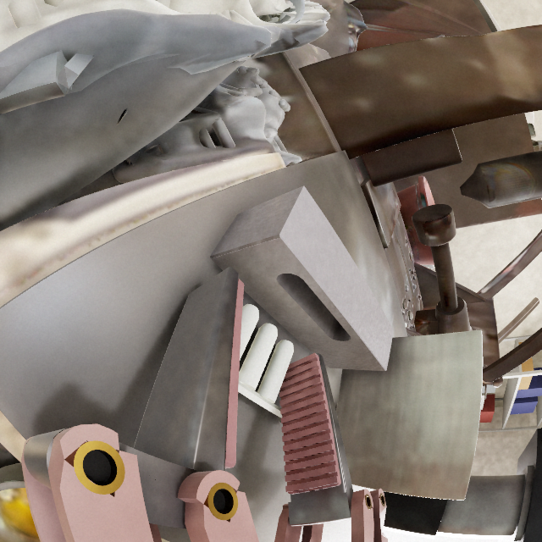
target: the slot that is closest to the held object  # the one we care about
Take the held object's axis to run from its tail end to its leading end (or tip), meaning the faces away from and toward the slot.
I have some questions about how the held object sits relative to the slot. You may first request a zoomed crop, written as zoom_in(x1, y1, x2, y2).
zoom_in(120, 170, 380, 430)
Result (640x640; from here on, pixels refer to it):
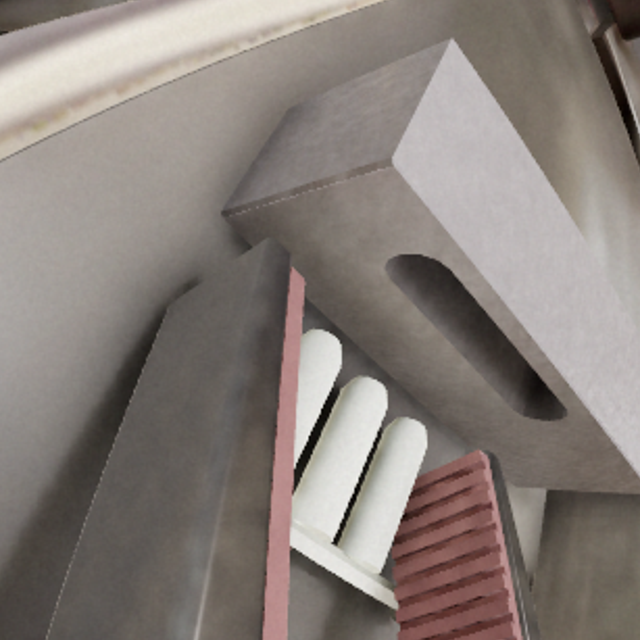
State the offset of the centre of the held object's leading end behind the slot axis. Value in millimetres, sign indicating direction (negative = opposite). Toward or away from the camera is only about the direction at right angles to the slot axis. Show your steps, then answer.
Leading end at (347, 364), slot at (486, 350)
Gap along the axis ≈ 8.7 mm
Pushed straight in, it lands at (366, 322)
Its miss has a component of 16.3 px away from the viewer
Scale that way ≈ 2.74 px/mm
Offset = 16.3 / 2.74 = 5.9 mm
So: 5.9
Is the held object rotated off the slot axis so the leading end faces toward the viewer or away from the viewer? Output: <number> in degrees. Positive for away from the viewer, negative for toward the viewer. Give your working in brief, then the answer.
If it were straight, the held object would be seen about 67° from end-on
It's seen about 62° from end-on
Its tail end leans 67 - 62 = 5° toward the viewer, so its leading end points away from the viewer
So: 5
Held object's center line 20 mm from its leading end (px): (300, 466)
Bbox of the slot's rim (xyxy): [385, 254, 565, 420]
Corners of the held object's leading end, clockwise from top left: (243, 276), (273, 268), (436, 435), (405, 436)
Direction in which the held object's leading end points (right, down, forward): [0.34, -0.70, 0.62]
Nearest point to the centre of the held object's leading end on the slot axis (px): (471, 396)
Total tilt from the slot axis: 6 degrees
